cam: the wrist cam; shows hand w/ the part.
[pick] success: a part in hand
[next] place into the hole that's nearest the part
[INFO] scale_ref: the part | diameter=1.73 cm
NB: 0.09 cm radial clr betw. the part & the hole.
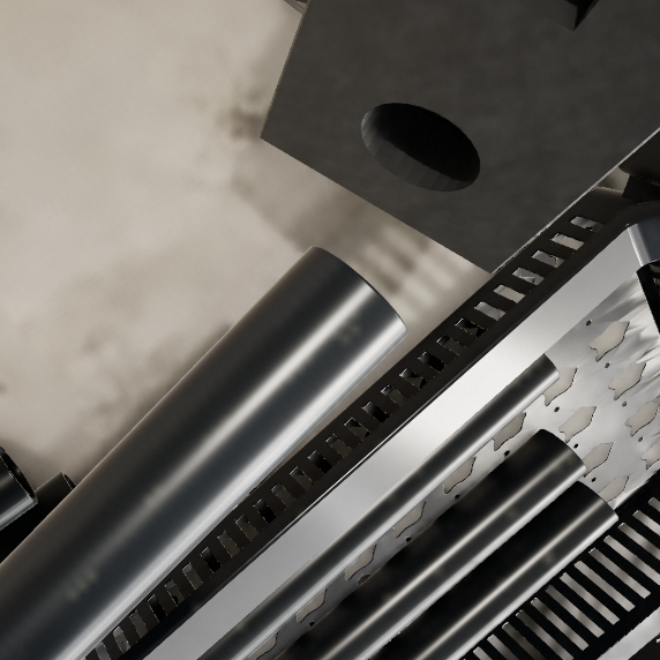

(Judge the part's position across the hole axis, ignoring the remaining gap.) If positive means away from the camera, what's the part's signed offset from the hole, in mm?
-11.5 mm
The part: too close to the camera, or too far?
Too close
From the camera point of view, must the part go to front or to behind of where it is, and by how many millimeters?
To behind, 11.5 mm
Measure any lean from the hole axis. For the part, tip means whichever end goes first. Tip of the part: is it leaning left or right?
Right.
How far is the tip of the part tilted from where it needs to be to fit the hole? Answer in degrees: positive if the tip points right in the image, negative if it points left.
+12°
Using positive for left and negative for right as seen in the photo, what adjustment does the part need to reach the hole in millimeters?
+3.7 mm
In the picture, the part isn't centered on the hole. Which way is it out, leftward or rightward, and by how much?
Rightward, 3.7 mm
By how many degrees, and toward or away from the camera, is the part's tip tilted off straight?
15 degrees, toward the camera.
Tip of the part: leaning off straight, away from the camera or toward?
Toward
